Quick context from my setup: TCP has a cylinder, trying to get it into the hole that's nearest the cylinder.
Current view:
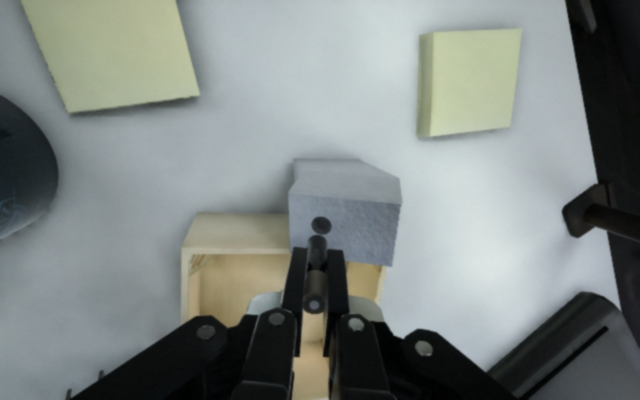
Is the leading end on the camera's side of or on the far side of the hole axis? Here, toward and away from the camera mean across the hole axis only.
far side

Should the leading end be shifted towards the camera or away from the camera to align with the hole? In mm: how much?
3 mm towards

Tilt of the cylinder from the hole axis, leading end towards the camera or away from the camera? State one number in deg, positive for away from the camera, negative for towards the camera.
5

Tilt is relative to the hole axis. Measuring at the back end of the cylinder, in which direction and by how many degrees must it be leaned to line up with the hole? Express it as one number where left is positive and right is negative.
+9°

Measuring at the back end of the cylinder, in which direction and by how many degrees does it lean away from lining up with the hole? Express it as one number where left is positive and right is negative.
-9°

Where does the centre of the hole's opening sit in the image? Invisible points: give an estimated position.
(321, 225)

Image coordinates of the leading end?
(317, 243)

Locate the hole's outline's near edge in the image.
(324, 217)

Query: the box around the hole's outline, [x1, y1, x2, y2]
[311, 216, 331, 234]

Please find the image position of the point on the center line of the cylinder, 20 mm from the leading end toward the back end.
(316, 266)

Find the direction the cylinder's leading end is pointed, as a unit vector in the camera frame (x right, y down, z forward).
[0.02, -0.39, 0.92]

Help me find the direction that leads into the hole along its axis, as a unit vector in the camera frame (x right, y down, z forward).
[0.19, -0.41, 0.89]

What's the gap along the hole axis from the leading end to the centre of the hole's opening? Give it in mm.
13 mm

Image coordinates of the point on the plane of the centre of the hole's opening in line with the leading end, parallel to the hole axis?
(321, 230)

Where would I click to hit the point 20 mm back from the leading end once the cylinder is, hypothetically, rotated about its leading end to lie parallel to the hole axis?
(308, 267)
